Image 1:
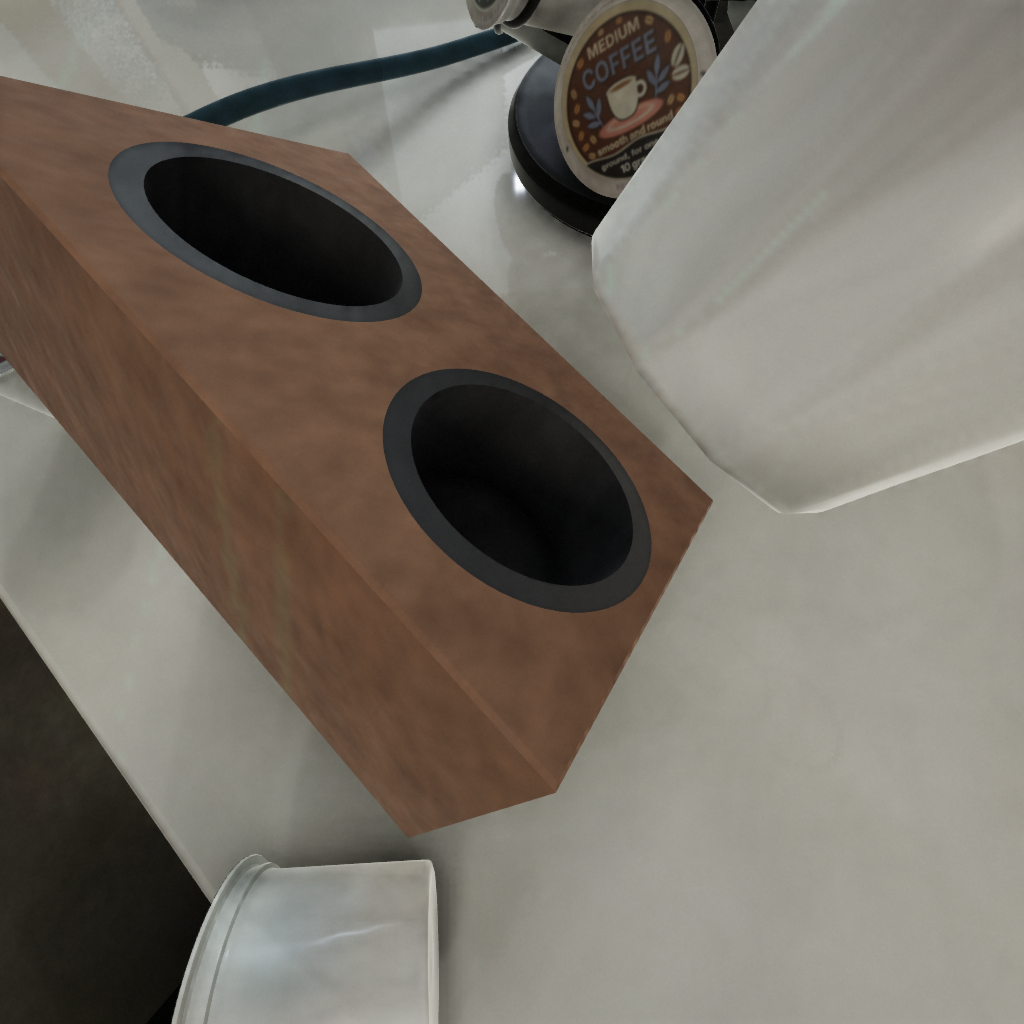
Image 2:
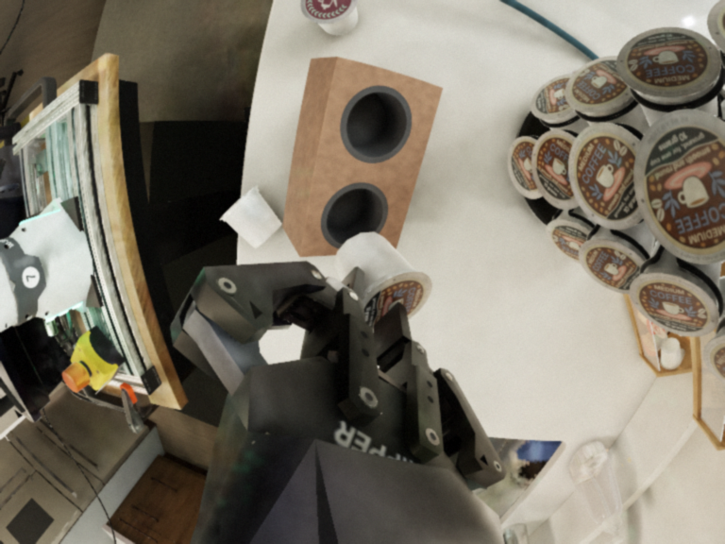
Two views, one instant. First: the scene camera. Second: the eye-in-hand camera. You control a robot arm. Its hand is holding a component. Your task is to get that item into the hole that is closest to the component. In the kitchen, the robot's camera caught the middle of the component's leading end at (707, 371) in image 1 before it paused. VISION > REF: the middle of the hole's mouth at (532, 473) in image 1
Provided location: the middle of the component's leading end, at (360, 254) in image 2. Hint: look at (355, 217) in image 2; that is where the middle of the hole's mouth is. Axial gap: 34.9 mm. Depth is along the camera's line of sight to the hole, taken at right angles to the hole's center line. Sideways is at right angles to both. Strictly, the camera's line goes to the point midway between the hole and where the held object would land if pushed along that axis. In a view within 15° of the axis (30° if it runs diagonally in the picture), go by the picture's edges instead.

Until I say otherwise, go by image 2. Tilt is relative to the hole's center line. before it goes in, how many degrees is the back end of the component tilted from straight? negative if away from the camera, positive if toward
-6.4°
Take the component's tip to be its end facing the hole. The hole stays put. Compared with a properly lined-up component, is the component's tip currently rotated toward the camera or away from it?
The tip is rotated 6.4° toward the camera.
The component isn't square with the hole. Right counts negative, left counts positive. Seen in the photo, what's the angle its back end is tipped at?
6.2°
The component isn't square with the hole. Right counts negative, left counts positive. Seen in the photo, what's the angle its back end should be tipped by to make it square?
-6.2°
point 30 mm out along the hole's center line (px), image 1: (643, 335)
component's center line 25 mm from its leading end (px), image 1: (1004, 143)
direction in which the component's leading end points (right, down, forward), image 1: [-0.59, 0.47, 0.66]
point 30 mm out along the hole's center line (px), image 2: (375, 236)
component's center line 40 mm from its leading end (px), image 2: (389, 298)
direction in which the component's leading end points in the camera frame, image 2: [-0.42, -0.66, 0.62]
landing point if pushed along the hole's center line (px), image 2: (339, 230)
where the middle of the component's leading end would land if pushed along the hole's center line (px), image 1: (541, 541)
